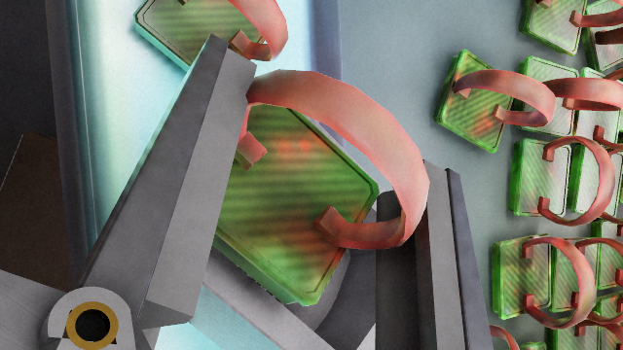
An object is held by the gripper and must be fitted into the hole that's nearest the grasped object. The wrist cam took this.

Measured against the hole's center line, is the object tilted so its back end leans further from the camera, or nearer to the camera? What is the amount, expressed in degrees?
nearer, 1°

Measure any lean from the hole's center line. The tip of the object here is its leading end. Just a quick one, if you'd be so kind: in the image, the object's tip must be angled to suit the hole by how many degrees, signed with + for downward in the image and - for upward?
-5°

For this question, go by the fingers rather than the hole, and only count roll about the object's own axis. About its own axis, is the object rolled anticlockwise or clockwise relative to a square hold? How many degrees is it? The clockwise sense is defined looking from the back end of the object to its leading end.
clockwise, 17°

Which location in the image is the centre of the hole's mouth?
(328, 250)

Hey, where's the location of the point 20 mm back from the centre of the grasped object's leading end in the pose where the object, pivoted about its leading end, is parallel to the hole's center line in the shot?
(312, 182)

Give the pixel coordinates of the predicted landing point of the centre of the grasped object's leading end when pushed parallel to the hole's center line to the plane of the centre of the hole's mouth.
(260, 203)

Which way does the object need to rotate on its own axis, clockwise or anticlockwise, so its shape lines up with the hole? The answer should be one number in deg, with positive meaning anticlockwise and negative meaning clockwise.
1

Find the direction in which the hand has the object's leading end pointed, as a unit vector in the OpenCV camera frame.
[-0.50, 0.30, 0.81]

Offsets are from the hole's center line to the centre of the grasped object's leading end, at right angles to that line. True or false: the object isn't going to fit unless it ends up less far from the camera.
False

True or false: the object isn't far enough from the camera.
True

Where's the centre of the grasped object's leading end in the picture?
(271, 199)

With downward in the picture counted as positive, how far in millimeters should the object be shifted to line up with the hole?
+18.2 mm

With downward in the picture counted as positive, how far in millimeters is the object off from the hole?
-18.2 mm

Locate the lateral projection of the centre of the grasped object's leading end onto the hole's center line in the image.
(341, 248)
